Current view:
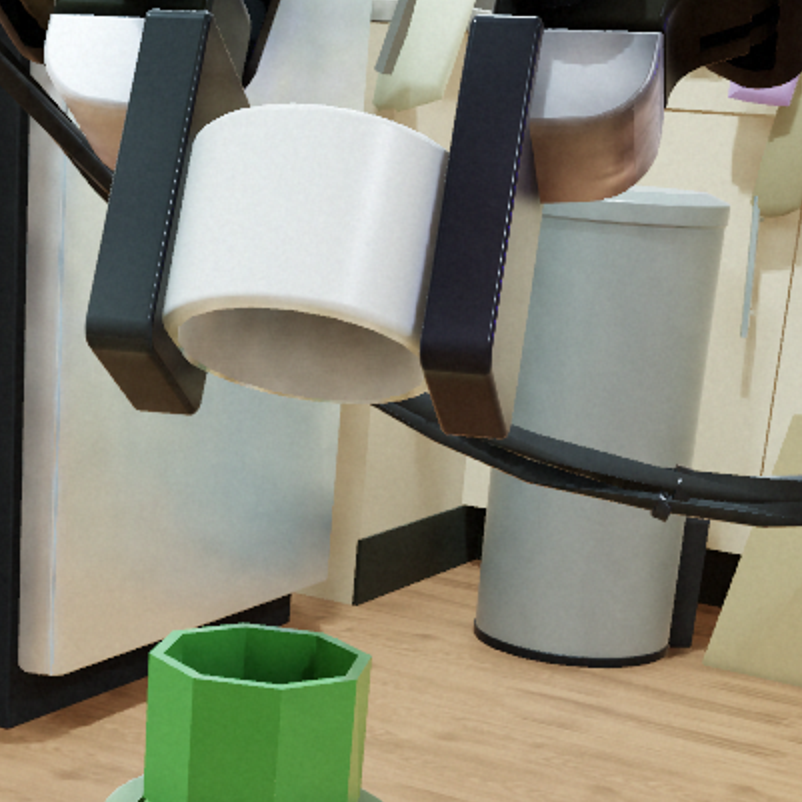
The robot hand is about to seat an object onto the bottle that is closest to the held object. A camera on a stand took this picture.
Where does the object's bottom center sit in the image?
(301, 356)
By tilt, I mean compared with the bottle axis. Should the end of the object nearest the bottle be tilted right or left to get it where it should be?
right
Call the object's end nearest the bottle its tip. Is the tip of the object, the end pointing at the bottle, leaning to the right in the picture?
No
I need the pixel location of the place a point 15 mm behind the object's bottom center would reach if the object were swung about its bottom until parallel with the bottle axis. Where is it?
(311, 206)
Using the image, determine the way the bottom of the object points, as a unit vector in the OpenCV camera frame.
[-0.16, 0.98, -0.12]
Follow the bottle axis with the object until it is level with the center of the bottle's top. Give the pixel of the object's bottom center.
(280, 655)
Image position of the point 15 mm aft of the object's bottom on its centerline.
(324, 220)
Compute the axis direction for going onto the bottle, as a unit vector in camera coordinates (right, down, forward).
[-0.06, 0.94, 0.33]
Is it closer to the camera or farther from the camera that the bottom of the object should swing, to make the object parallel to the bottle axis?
Farther
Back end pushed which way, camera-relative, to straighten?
Toward the camera.
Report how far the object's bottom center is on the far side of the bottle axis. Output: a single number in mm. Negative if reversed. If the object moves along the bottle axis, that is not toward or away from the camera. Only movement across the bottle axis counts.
-0.1
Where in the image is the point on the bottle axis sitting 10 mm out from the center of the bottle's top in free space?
(267, 565)
